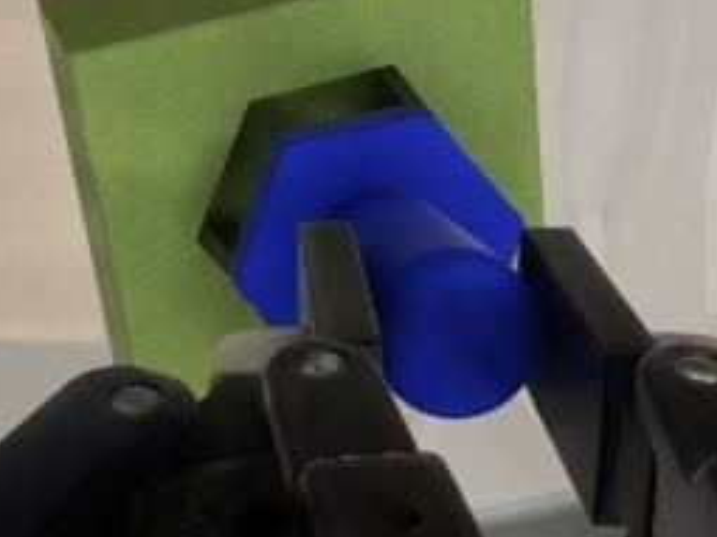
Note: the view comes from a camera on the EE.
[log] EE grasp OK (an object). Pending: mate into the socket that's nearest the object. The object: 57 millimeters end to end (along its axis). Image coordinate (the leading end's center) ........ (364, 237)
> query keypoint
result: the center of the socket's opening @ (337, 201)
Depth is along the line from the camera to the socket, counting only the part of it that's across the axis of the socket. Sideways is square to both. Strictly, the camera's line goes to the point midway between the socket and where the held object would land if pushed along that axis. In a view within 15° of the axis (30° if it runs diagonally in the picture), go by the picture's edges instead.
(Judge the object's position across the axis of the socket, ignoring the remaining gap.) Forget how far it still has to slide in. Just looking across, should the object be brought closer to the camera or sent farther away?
closer

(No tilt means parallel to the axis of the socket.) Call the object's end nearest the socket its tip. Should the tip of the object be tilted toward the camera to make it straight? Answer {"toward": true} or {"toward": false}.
{"toward": true}

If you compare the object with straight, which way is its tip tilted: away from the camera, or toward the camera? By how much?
Away from the camera, 19 degrees

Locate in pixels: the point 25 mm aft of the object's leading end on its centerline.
(400, 274)

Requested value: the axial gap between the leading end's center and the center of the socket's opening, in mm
9

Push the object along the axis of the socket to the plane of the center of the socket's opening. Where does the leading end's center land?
(345, 215)

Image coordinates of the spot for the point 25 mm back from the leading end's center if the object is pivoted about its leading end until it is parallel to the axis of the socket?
(429, 311)
